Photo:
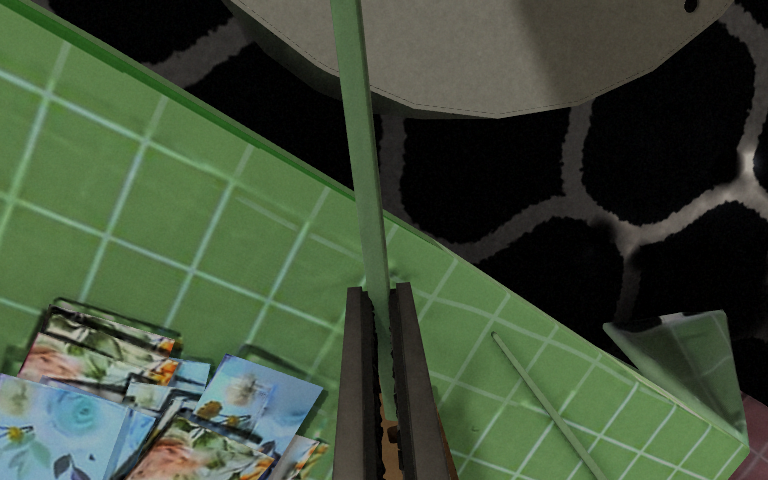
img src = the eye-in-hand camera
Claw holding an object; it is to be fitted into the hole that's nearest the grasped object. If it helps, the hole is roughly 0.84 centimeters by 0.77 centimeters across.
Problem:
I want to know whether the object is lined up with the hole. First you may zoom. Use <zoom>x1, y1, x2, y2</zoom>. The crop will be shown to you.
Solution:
<zoom>330, 360, 450, 480</zoom>
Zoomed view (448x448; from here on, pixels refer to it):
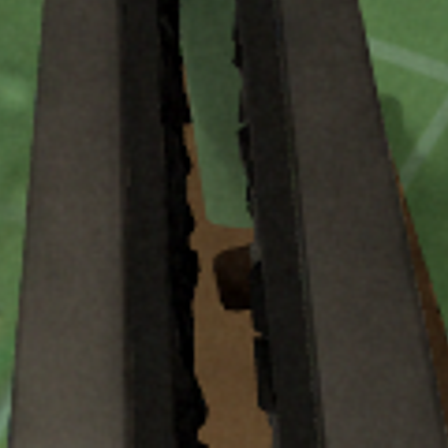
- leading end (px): (237, 203)
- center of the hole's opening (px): (248, 276)
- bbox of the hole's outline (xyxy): [213, 241, 284, 312]
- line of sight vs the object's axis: 23°
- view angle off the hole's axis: 19°
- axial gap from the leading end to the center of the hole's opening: 31.2 mm
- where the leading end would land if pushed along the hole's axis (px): (245, 299)
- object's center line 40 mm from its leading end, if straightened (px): (222, 36)

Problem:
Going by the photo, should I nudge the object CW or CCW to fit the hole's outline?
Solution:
Nudge it 20° CCW.

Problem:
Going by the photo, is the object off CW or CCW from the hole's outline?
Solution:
It's off 20° CW.

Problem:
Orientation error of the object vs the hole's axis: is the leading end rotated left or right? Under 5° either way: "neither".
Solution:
neither

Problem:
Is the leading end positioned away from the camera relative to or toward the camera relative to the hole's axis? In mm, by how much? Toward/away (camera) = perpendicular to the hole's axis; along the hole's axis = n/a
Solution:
toward, 2.8 mm

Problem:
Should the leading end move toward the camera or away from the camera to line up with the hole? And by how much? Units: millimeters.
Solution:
away, 2.8 mm

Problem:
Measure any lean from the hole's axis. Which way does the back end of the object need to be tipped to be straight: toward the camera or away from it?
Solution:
The back end needs to be tipped toward the camera.

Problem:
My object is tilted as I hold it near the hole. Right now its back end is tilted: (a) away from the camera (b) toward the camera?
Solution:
a
